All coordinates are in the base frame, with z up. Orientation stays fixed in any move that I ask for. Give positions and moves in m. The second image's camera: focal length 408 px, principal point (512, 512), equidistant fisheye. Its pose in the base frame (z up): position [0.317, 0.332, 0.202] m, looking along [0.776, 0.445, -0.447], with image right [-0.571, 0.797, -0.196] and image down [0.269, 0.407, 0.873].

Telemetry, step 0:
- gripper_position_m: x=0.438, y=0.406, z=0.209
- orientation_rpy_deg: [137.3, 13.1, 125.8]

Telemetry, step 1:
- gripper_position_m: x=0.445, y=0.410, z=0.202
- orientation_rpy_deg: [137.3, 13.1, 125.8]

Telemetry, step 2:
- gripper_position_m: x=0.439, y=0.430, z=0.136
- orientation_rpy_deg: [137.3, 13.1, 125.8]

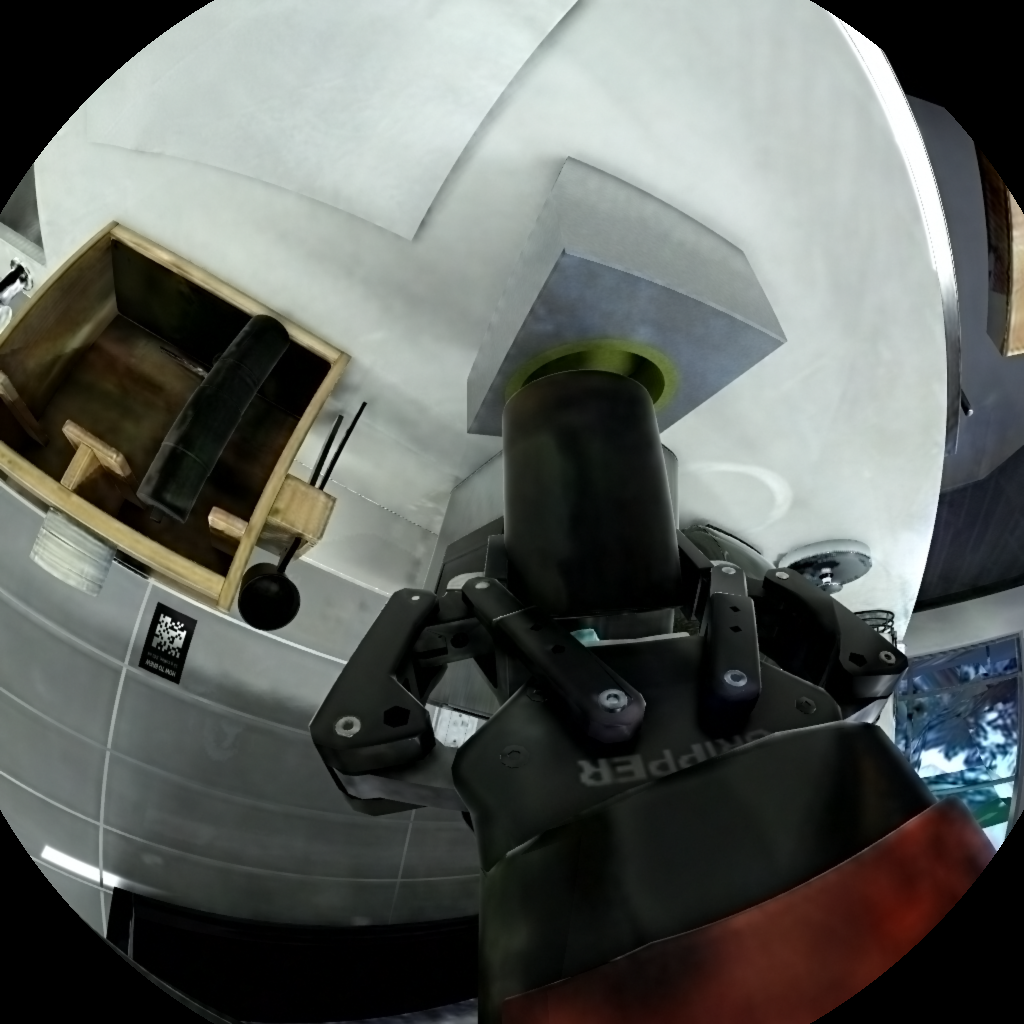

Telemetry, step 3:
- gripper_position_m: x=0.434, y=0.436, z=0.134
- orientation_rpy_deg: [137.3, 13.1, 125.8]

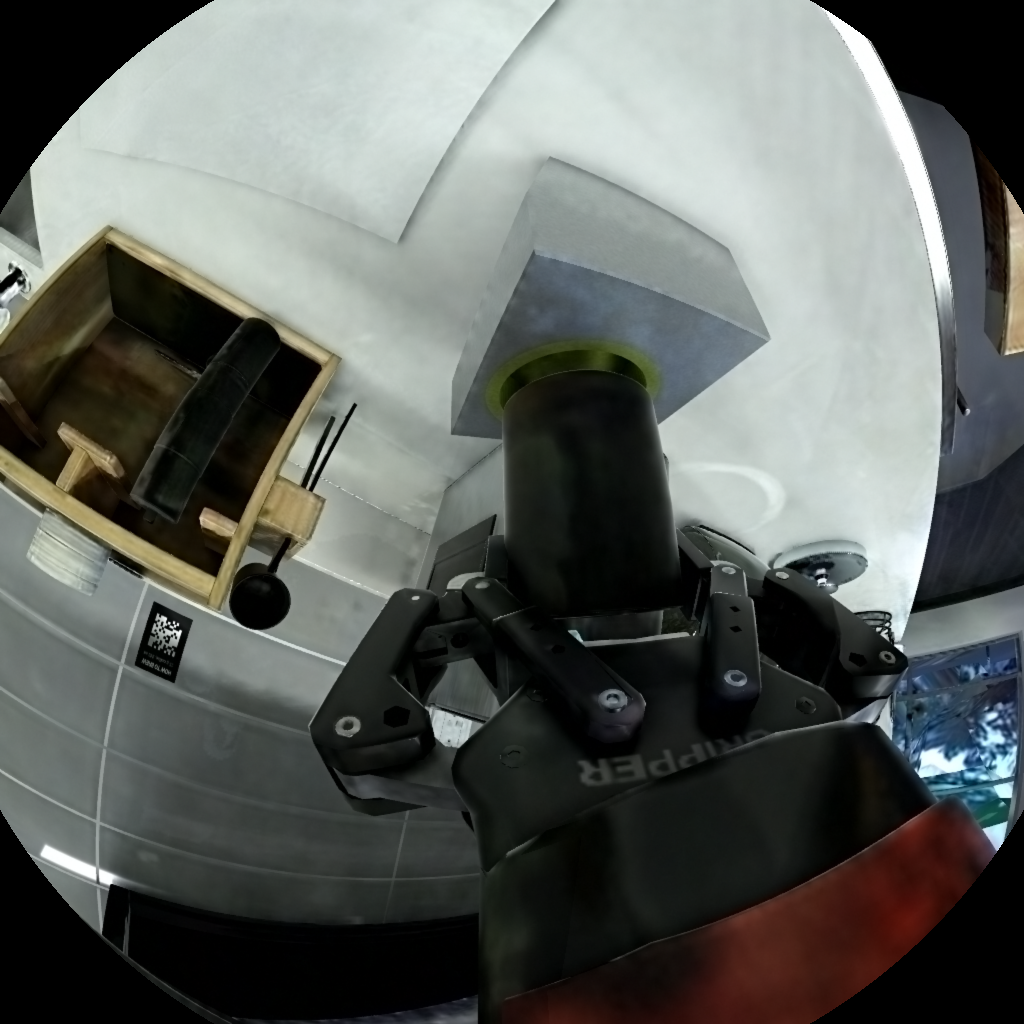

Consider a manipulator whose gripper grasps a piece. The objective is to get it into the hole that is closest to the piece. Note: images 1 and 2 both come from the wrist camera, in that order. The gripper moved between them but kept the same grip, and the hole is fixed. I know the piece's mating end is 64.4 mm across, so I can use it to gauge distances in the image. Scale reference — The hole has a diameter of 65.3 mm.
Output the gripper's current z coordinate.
0.134 m
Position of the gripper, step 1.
x=0.445, y=0.410, z=0.202
